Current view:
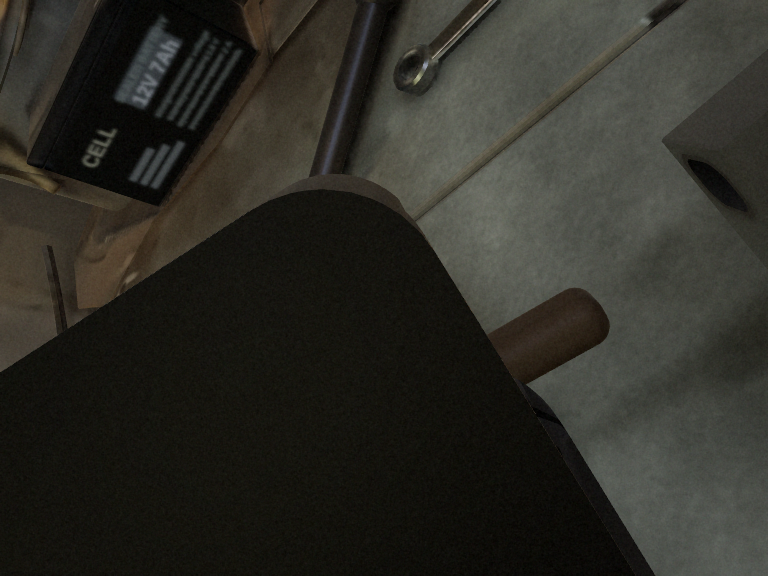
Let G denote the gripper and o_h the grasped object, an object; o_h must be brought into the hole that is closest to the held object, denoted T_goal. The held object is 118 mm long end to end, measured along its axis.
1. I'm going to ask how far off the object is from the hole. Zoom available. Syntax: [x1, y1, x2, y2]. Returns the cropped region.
[348, 70, 768, 490]
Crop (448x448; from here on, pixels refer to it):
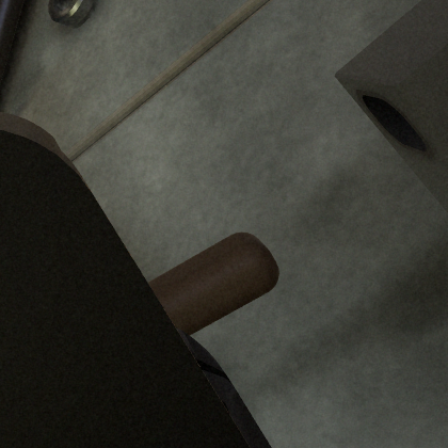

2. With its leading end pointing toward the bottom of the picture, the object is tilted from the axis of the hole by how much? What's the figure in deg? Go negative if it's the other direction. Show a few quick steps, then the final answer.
Leading end at (268, 251)
10 mm back along its center line: (219, 279)
If it were straight, that would be at (224, 287)
The difference has a component of 9.4 px toward the top of the picture
At about 5.65 px/mm, that's 9.4 / 5.65 = 1.7 mm
Its rear end leans asin(1.7 / 10) = 10° that way, so its leading end points toward the bottom of the picture
Answer: 10

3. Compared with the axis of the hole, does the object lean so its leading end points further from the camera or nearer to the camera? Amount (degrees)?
5° further

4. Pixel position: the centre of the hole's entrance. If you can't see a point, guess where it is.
(393, 122)

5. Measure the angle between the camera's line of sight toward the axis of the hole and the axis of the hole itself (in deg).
78

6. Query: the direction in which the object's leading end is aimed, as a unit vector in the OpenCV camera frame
[0.84, -0.51, -0.17]

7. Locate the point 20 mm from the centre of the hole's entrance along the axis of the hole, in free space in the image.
(299, 198)

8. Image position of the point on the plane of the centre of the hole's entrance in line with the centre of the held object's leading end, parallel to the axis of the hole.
(411, 137)
